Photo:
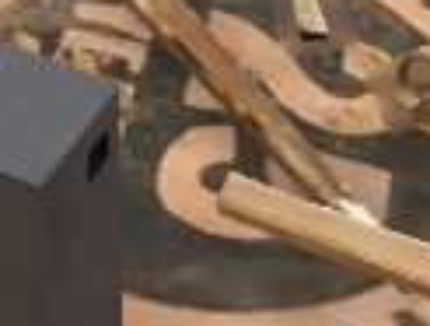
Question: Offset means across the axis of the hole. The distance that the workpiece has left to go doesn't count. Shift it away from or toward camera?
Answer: Away
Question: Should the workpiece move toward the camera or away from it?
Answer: away
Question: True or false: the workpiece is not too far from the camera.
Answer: True
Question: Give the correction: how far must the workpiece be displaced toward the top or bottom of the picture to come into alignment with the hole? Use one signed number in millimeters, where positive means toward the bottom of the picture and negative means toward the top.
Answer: +1.3 mm
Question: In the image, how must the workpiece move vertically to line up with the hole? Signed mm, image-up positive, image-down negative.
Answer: -1.3 mm
